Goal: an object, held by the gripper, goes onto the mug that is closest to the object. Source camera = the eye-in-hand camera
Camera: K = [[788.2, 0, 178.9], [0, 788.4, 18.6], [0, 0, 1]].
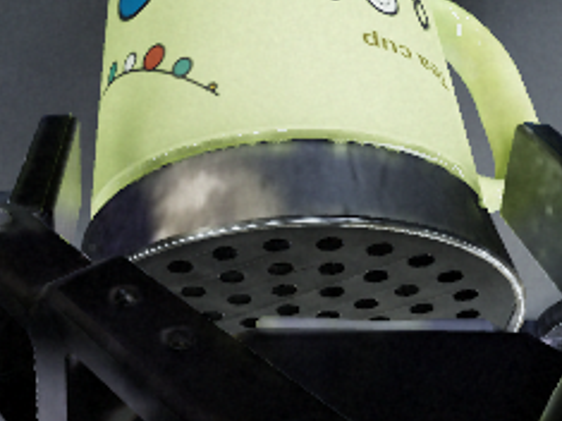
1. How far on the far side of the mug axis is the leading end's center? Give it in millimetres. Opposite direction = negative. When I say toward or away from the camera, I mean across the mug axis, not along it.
-3.9

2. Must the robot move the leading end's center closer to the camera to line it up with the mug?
No

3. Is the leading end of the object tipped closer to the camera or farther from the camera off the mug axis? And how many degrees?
Farther, 4.5°

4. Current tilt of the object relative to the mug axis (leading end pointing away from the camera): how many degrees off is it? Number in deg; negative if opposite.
4.5
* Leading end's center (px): (282, 251)
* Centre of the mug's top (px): (284, 231)
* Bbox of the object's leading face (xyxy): [83, 133, 489, 333]
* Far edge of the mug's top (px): (290, 300)
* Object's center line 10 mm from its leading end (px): (287, 297)
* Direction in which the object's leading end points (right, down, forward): [-0.01, -0.72, 0.70]
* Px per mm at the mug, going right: 4.5
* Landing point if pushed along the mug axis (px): (280, 224)
